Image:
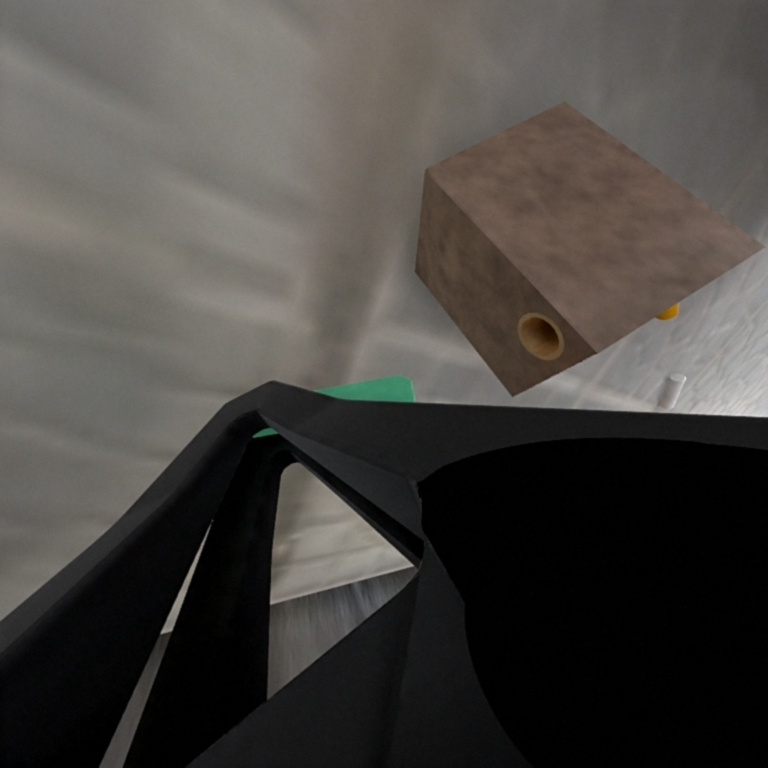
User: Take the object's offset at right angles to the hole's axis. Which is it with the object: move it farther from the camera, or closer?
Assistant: Move it closer to the camera, 4 mm.

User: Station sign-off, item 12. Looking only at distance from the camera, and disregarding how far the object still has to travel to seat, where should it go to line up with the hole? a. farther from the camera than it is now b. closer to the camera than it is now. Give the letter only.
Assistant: b

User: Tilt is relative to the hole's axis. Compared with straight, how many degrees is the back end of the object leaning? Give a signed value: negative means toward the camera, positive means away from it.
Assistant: +16°

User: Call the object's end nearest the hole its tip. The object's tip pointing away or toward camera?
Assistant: toward

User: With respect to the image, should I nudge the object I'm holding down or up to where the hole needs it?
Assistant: down

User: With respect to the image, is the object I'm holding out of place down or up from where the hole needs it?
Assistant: up

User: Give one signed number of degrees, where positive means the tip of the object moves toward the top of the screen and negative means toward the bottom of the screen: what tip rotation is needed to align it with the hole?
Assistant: 21

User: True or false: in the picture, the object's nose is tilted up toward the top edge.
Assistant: False

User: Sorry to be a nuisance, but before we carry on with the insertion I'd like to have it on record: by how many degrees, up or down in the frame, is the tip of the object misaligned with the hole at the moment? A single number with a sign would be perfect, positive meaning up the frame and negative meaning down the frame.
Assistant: -21°
